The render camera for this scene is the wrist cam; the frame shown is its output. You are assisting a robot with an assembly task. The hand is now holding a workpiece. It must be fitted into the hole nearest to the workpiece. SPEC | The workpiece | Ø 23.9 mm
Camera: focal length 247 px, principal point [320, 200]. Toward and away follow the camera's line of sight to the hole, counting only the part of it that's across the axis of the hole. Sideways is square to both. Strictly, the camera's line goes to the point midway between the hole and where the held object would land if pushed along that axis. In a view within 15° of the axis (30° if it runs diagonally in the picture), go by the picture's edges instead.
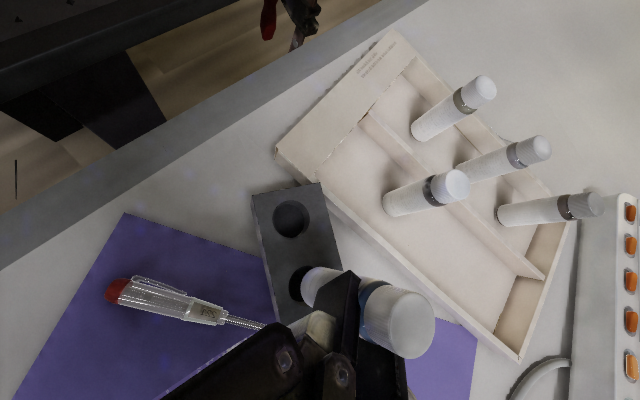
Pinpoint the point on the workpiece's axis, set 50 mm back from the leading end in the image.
[365, 305]
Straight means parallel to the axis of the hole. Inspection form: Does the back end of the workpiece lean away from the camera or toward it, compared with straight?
The back end leans 8° away from the camera.
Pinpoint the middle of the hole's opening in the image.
[307, 285]
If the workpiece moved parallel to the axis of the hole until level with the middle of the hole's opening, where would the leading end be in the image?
[311, 283]
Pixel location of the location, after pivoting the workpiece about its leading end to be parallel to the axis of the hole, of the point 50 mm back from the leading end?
[350, 302]
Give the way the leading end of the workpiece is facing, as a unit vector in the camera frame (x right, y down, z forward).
[-0.42, 0.15, 0.89]
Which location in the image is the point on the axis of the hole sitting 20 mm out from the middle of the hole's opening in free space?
[316, 290]
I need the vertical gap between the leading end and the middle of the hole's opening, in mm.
13.3 mm
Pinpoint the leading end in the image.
[317, 286]
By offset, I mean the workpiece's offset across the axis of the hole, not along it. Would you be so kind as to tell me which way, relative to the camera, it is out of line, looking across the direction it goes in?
Away from the camera
